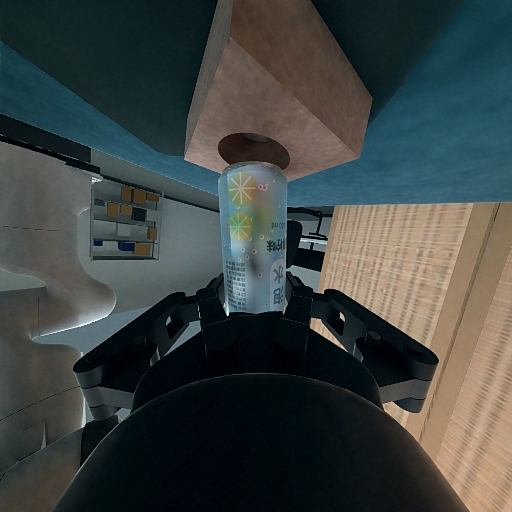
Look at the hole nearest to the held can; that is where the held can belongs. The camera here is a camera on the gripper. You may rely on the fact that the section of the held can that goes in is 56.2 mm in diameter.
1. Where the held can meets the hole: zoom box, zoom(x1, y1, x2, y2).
zoom(130, 60, 390, 320)
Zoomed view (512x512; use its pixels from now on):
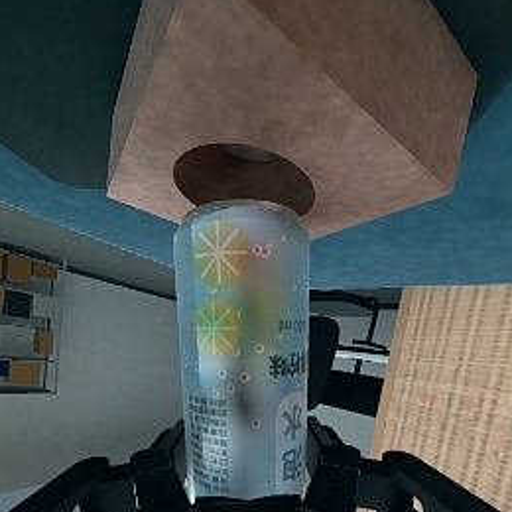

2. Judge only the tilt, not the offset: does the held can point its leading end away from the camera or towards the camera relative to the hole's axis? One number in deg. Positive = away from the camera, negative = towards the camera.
-4

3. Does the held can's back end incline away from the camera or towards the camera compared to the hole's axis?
Away

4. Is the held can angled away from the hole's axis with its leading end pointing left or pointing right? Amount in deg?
Left, 10°

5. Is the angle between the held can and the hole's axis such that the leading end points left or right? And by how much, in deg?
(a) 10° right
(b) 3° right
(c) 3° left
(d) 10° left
d

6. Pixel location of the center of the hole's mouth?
(244, 193)

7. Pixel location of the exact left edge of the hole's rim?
(172, 178)

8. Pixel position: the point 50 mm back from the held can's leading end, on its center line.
(242, 346)

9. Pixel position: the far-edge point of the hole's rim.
(240, 223)

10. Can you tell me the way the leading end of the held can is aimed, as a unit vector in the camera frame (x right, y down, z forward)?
[-0.01, -0.98, -0.19]

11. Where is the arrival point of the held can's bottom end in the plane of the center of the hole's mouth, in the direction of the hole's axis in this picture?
(245, 193)
